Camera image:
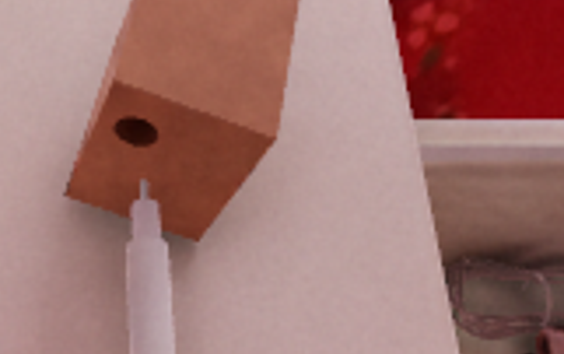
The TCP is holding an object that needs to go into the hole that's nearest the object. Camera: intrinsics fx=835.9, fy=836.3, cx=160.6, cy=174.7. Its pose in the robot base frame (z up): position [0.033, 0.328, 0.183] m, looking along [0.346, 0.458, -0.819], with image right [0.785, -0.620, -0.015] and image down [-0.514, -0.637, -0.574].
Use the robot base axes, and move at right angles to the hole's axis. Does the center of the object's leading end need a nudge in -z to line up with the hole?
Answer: No
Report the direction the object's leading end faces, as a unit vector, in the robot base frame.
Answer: [0.58, 0.82, 0.02]
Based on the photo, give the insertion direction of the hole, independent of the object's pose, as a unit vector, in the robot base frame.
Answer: [0.77, 0.64, 0.00]
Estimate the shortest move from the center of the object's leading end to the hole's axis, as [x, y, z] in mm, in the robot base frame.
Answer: [-2.3, 2.8, 3.5]
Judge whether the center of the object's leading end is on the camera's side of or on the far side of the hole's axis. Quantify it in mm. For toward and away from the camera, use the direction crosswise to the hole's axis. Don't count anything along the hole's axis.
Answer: Far side, 2.8 mm
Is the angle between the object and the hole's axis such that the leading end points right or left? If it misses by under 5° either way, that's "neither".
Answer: Left
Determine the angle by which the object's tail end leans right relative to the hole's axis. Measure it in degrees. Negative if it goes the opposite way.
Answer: 15
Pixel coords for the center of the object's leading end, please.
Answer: (143, 180)
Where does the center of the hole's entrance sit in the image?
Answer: (136, 132)
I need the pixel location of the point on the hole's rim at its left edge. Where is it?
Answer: (113, 125)
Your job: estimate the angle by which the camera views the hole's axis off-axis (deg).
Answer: 54°
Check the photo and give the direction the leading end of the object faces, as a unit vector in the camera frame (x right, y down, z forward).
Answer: [-0.05, -0.83, 0.55]
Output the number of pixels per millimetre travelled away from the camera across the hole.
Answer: 2.8
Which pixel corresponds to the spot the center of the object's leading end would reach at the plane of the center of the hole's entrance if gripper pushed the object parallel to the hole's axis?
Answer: (153, 144)
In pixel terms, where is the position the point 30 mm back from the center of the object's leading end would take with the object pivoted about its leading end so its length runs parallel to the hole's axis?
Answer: (109, 308)
